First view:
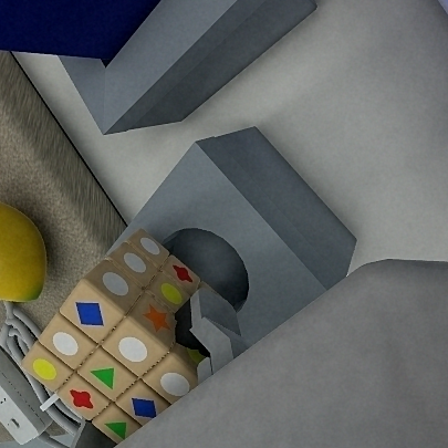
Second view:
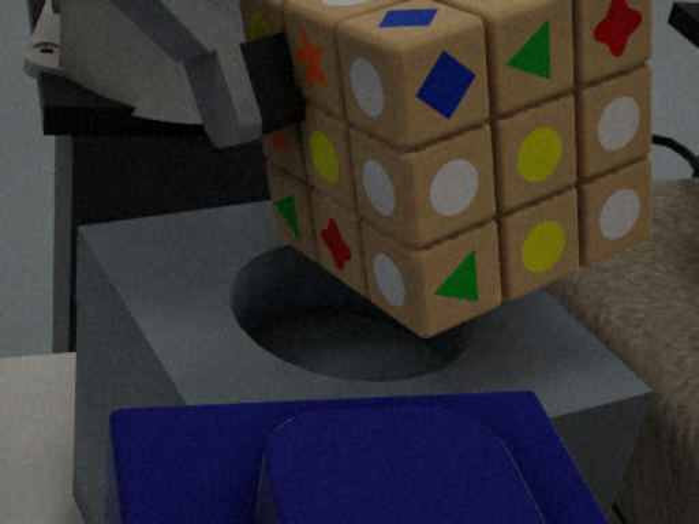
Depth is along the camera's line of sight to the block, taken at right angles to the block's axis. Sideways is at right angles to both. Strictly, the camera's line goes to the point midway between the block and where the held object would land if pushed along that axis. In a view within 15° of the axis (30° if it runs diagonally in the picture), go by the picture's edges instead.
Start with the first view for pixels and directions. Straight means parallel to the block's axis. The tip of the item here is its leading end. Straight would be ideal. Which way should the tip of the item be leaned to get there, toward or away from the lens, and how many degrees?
Toward the lens, 11°
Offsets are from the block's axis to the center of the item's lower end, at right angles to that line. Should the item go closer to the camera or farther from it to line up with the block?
Closer
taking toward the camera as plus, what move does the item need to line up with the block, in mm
+19 mm
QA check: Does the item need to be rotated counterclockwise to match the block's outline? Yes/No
No
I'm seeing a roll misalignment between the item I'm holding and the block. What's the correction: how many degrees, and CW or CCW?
4° CW
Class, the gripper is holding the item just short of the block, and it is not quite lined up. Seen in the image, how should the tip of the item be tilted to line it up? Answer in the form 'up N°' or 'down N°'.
down 10°
